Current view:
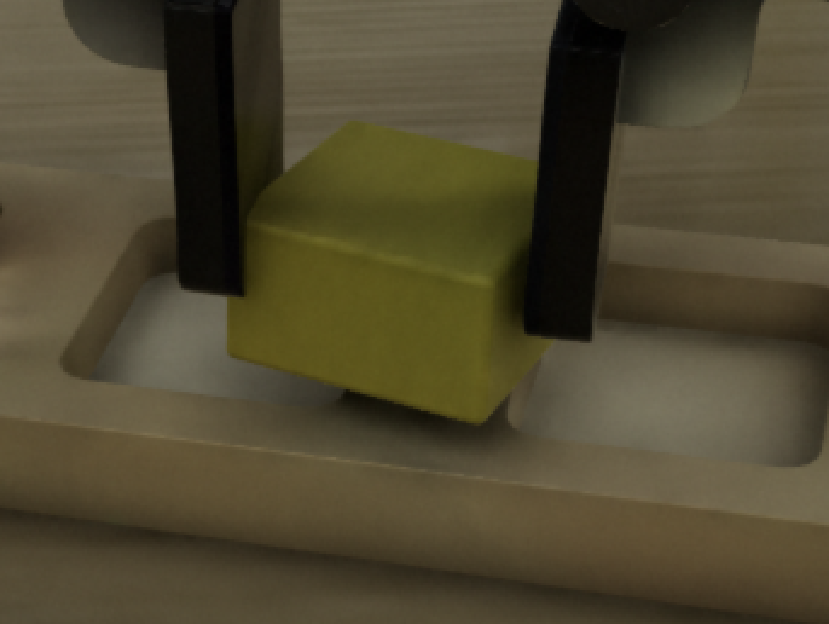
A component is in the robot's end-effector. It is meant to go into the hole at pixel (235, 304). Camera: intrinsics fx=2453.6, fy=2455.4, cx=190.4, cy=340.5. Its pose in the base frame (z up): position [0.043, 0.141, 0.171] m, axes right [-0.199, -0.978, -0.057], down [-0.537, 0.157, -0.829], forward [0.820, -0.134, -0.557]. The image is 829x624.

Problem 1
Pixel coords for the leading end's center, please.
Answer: [407, 335]

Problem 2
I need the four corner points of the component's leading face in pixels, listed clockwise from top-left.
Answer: [222, 359], [342, 251], [585, 311], [481, 431]

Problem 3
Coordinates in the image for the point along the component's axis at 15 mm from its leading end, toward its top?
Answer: [414, 213]

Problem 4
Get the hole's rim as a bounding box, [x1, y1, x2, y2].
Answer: [49, 211, 409, 410]

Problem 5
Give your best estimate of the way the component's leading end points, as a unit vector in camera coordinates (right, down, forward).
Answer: [-0.01, 0.88, 0.48]

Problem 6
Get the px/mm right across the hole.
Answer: 8.5

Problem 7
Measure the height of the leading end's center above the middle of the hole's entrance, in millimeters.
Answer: 4 mm

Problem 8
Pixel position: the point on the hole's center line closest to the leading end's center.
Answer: [234, 277]

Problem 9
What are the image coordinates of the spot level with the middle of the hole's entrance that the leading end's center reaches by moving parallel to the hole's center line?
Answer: [407, 363]

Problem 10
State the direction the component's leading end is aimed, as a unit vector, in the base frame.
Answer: [-0.07, 0.08, -0.99]

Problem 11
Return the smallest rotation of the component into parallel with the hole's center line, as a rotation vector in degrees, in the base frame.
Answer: [-5, -4, 0]

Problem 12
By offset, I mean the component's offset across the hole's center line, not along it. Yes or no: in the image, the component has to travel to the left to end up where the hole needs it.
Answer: Yes

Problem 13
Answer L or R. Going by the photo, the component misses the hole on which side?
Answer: R

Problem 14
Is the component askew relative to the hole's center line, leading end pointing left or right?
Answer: Left

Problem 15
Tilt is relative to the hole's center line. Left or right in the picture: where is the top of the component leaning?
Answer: Right

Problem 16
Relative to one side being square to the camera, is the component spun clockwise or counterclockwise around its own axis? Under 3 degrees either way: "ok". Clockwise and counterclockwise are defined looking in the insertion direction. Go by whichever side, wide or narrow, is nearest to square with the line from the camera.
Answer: Clockwise

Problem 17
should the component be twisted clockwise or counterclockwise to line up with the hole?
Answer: counterclockwise

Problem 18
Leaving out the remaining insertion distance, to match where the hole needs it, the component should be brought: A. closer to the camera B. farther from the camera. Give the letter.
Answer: B

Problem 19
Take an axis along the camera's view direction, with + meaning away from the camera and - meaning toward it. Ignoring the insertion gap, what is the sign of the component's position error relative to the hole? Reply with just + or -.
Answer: -

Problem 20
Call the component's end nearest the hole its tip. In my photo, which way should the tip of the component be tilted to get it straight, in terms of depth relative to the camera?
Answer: Away from the camera

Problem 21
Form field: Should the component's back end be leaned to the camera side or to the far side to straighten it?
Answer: The back end should be leaned 5.2° to the camera side.

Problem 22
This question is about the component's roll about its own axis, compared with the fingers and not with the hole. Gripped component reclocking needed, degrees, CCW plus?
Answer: +13.8°

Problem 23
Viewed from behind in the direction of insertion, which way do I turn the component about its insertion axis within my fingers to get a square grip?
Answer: Anticlockwise

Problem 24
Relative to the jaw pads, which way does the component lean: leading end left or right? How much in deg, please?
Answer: 0.0 degrees

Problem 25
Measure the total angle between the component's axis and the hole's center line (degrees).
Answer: 6.4 degrees
